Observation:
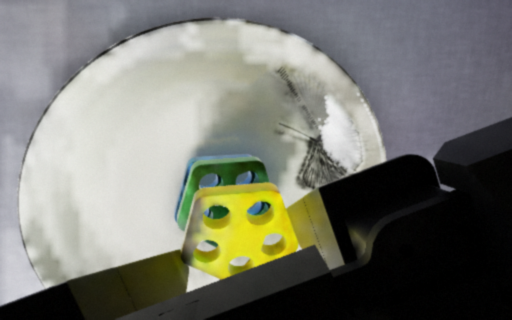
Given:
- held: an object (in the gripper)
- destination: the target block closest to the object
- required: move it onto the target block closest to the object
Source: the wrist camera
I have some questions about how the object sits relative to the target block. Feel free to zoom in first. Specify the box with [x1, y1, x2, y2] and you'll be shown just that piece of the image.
[120, 80, 350, 310]
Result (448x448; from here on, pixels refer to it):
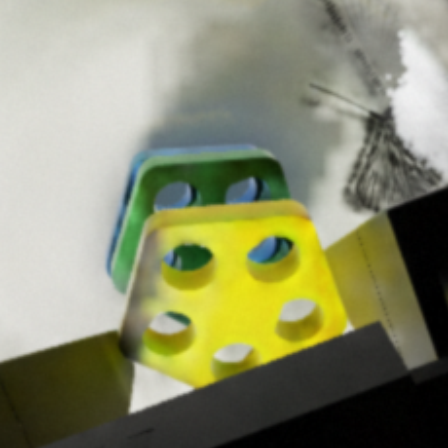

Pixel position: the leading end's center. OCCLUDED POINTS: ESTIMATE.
(231, 289)

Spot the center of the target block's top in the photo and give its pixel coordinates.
(214, 245)

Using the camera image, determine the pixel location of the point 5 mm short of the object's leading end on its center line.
(233, 302)

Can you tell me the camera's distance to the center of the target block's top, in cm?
17.4 cm

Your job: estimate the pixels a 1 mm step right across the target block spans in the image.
3.8

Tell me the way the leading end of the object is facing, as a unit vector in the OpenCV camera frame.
[-0.15, -0.40, 0.90]

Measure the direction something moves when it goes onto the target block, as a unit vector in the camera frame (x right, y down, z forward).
[-0.25, -0.30, 0.92]

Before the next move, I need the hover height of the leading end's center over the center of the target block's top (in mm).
18.3

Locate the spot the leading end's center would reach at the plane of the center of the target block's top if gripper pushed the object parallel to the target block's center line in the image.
(217, 256)

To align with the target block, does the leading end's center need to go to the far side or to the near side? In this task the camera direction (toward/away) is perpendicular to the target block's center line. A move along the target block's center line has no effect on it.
near side

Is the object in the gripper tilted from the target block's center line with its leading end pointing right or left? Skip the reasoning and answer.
right

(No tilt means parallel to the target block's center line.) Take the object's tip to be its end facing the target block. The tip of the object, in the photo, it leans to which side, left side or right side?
right

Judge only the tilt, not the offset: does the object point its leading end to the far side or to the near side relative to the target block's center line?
near side
